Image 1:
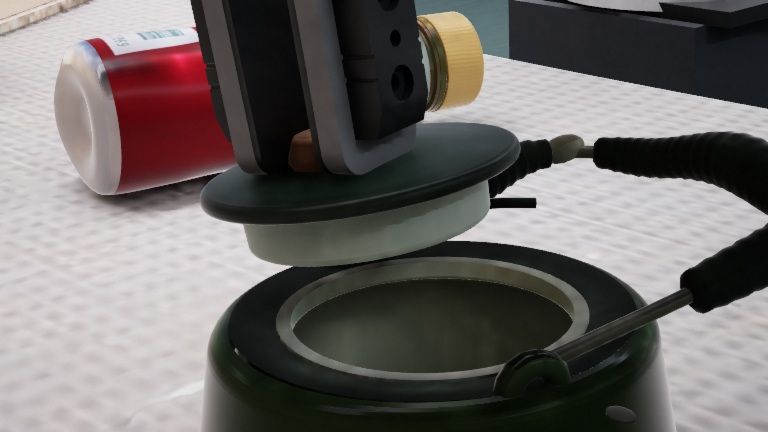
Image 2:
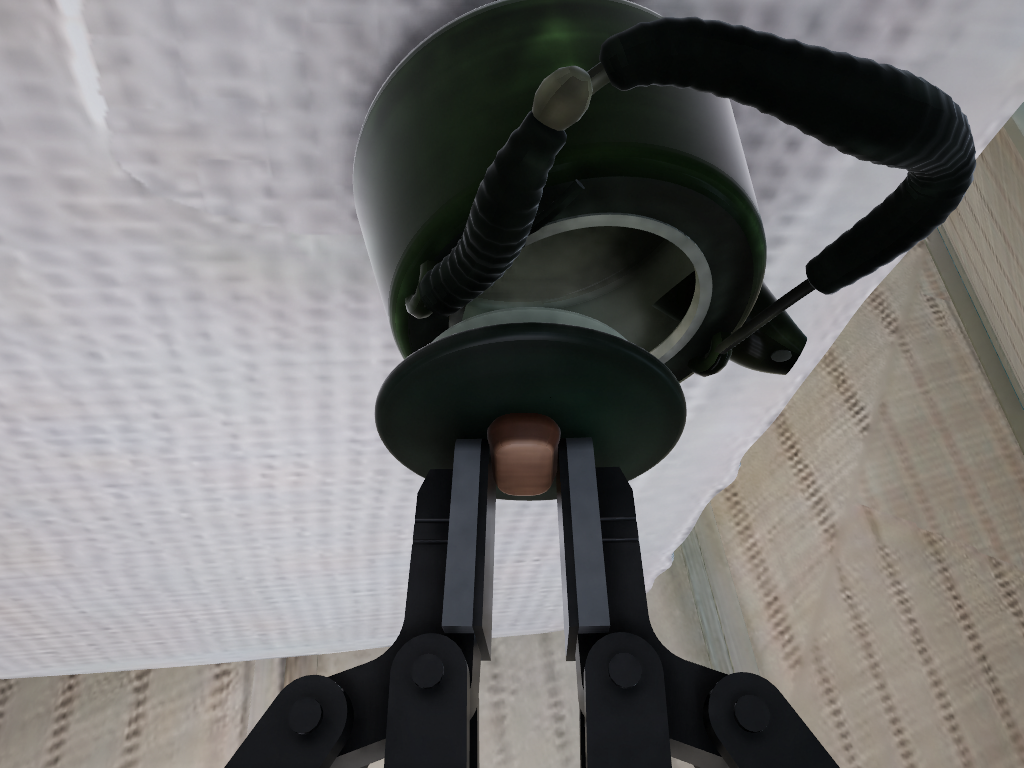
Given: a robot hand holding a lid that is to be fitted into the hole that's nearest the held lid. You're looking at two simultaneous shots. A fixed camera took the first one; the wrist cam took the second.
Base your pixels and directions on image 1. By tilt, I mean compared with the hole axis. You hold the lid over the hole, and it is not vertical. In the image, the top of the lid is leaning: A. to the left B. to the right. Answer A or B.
A
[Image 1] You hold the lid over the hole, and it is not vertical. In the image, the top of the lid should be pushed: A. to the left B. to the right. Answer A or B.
B
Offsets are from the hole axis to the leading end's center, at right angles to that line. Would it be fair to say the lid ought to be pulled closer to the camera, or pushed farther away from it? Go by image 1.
pulled
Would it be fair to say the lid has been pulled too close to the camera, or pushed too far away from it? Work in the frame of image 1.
pushed
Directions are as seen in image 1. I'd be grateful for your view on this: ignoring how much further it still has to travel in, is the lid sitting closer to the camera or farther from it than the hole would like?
farther
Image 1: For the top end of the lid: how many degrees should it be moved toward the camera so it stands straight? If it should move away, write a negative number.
+4°
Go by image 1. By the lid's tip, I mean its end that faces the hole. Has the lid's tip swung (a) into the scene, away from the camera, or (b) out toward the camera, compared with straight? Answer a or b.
b
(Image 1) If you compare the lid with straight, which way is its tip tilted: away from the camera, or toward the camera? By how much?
Toward the camera, 4 degrees
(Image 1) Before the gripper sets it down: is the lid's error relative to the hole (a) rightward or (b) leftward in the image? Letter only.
b
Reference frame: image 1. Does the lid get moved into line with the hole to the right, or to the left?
right
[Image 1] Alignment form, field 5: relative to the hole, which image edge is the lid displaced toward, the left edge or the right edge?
Left edge
